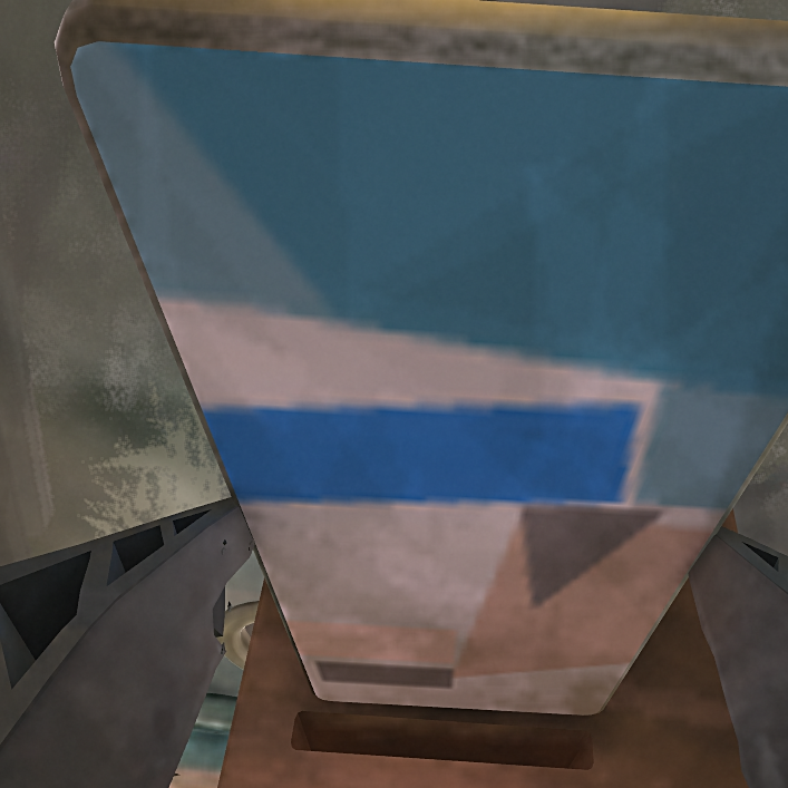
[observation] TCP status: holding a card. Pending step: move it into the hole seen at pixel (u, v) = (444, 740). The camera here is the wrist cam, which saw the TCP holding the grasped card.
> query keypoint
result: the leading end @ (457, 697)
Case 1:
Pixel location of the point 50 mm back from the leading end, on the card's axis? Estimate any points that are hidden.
(471, 559)
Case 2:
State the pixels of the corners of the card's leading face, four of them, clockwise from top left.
(321, 676), (594, 691), (596, 718), (317, 702)
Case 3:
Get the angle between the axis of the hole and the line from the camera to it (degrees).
23.8°
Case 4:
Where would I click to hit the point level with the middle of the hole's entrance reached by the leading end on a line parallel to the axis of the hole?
(456, 704)
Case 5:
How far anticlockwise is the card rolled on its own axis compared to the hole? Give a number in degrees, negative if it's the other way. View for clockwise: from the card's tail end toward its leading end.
0.2
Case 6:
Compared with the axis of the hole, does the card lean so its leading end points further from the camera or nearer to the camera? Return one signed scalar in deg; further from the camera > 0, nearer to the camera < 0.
3.3
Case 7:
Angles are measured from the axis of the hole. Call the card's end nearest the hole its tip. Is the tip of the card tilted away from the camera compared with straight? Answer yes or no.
yes
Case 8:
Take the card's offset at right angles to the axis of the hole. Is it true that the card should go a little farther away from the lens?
No
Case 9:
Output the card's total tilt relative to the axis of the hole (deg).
3.6°
